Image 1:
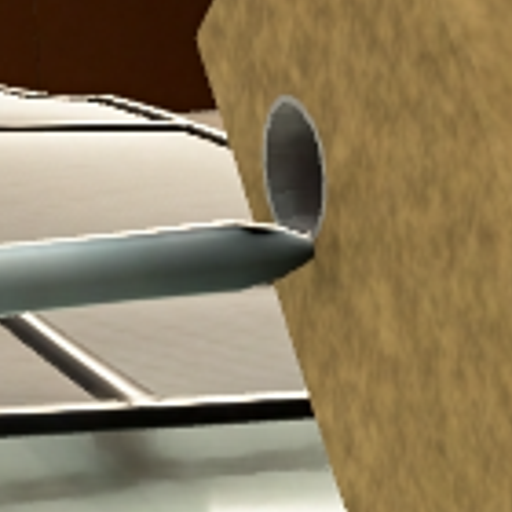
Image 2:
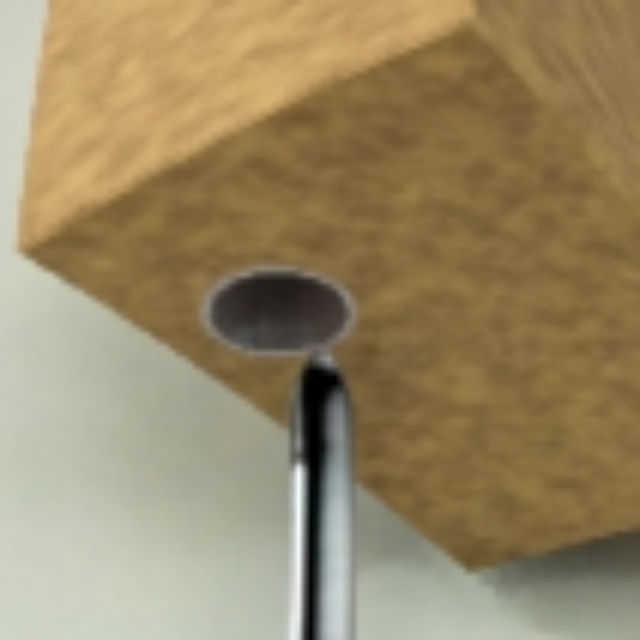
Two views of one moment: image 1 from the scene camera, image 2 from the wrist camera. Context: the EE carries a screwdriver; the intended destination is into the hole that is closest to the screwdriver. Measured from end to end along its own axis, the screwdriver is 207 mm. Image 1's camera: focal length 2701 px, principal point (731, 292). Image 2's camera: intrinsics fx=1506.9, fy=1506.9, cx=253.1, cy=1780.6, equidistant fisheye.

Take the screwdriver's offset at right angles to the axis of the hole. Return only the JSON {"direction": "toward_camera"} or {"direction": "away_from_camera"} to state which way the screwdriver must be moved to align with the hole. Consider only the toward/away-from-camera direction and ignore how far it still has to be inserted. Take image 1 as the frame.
{"direction": "away_from_camera"}
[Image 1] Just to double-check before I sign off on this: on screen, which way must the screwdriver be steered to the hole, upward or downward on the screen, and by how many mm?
Upward, 6.0 mm
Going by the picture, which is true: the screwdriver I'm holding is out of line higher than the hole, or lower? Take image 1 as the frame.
lower
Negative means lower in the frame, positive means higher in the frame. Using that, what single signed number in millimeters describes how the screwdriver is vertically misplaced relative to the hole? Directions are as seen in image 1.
-6.0 mm
